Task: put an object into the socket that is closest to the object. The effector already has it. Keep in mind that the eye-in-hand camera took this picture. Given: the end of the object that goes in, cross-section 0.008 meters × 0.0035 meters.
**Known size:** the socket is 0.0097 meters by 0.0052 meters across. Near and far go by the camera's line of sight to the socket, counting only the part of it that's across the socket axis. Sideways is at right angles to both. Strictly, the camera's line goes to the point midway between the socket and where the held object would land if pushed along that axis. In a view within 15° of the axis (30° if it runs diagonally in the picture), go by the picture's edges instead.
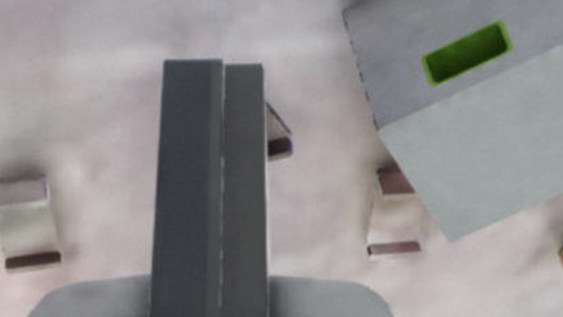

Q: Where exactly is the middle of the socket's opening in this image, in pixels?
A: (466, 53)
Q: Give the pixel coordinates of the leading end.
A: (263, 151)
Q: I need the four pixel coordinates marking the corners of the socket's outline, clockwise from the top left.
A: (424, 56), (497, 22), (509, 50), (434, 85)
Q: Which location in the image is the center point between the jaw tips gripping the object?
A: (216, 119)
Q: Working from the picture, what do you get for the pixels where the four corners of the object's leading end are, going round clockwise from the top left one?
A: (233, 147), (293, 132), (293, 156), (233, 171)
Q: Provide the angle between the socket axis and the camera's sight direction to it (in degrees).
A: 47
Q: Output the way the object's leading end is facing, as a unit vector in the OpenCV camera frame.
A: [0.41, 0.52, 0.75]
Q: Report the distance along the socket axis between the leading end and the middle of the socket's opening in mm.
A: 1.8 mm
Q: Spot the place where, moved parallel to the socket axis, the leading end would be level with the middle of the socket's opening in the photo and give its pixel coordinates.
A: (269, 160)
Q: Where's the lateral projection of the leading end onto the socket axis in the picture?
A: (460, 43)
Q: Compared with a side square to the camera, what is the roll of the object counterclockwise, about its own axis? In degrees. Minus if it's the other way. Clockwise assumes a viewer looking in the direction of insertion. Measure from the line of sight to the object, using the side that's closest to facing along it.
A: -32
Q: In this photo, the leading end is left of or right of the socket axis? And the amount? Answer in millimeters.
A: 26.9 mm left
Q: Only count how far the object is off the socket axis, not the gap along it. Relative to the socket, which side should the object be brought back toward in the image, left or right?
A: Right
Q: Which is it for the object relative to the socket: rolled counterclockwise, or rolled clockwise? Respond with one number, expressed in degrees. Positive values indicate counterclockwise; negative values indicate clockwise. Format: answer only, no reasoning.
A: -13
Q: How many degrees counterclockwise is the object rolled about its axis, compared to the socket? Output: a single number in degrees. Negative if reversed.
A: -13
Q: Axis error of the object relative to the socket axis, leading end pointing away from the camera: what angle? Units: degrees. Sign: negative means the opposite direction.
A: 8
